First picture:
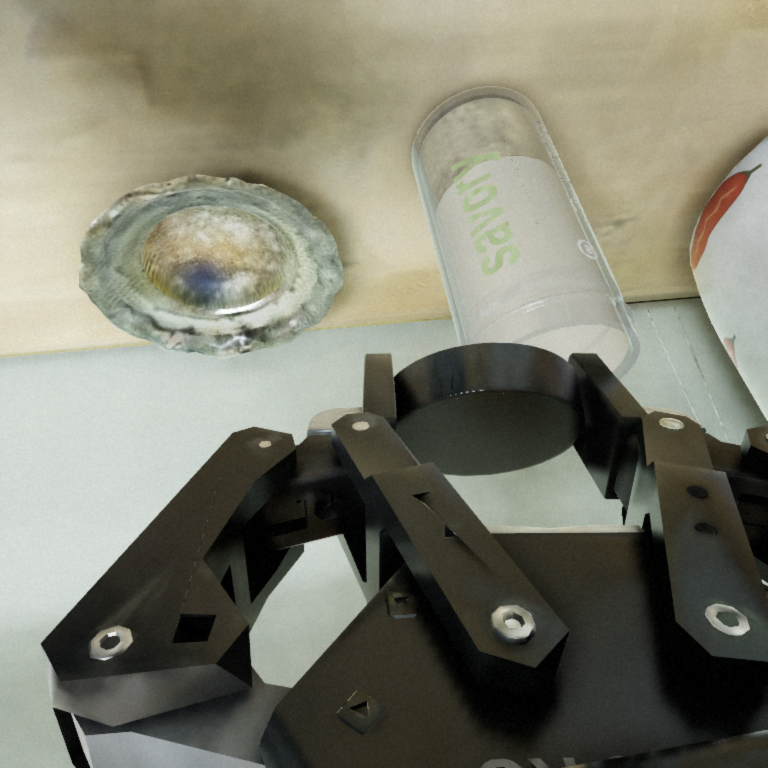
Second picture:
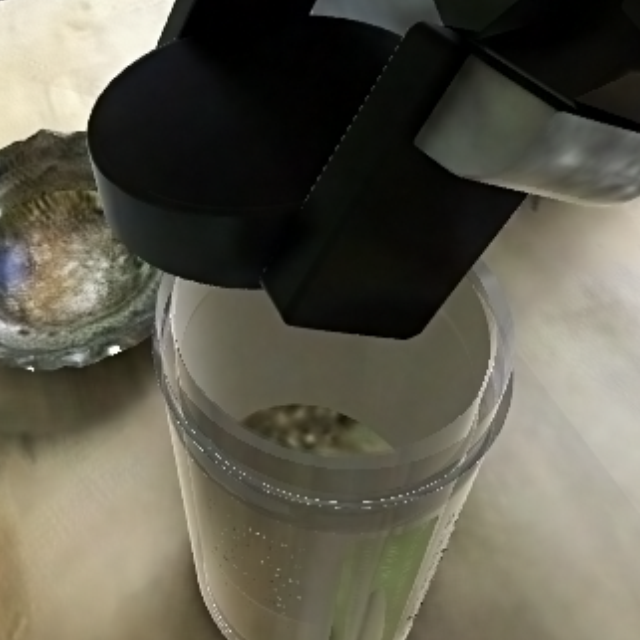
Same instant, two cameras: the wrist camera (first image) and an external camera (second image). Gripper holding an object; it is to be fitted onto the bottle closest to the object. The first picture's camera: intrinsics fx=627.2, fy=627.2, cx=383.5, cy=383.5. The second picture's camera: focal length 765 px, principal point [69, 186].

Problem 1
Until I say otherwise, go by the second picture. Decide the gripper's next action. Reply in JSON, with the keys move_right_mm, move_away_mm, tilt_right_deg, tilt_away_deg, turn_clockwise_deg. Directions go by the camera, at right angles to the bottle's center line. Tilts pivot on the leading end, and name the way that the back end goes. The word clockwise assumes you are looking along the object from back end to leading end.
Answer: {"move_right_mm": 8.9, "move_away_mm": -21.3, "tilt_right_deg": 5, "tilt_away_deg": -5, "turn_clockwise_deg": 0}
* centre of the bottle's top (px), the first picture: [556, 372]
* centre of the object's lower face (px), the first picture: [479, 395]
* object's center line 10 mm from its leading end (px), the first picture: [483, 429]
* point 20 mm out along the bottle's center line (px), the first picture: [578, 436]
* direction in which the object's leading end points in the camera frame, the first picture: [-0.03, -0.86, 0.51]
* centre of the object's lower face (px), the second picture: [264, 168]
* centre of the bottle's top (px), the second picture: [324, 307]
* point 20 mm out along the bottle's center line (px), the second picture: [333, 206]
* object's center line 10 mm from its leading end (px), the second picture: [258, 114]
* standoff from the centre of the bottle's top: 5.3 mm
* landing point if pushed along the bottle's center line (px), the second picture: [264, 192]
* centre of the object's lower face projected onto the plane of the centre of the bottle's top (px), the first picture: [474, 379]
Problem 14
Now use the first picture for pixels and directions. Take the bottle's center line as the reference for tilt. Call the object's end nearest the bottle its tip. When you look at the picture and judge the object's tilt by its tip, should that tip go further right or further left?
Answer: The tip should go further left.
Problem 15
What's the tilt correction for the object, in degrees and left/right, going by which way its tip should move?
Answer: 7° left
